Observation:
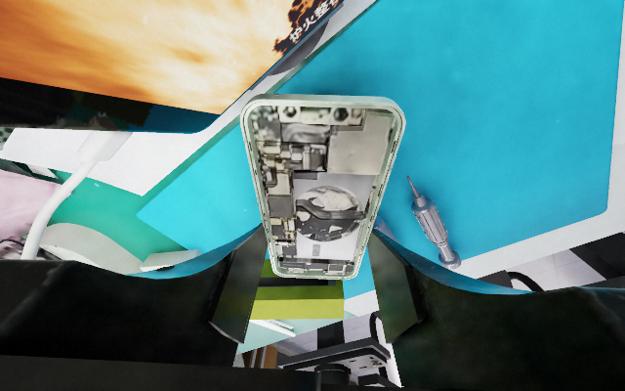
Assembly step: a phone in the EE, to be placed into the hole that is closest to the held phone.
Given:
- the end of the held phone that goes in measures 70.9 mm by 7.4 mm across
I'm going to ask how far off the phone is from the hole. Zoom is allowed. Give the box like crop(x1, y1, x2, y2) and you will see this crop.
crop(170, 60, 440, 330)
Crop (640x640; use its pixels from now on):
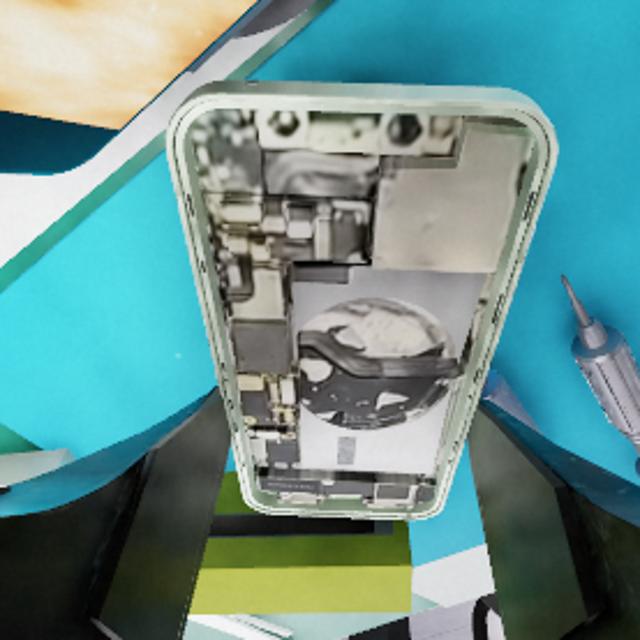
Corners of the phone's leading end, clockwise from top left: (264, 495), (419, 502), (421, 521), (261, 514)
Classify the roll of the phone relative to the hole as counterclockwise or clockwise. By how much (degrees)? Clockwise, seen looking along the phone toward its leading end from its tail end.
1° clockwise
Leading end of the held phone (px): (341, 508)
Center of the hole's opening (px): (281, 524)
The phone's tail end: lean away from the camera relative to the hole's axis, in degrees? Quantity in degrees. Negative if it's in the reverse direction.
-7
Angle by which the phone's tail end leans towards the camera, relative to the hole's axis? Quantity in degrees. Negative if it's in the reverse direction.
7
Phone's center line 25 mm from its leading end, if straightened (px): (337, 465)
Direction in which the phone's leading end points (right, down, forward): [-0.02, 0.75, 0.67]
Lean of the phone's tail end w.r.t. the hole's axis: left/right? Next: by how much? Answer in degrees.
4° right
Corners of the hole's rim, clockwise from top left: (193, 516), (373, 512), (374, 533), (187, 536)
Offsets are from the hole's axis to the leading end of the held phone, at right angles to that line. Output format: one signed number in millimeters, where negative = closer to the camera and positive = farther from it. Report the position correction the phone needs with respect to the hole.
6.1
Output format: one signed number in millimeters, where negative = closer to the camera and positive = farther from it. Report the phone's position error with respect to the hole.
-6.1
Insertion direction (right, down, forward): [0.07, 0.81, 0.58]
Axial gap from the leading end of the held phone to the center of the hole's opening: 11.0 mm
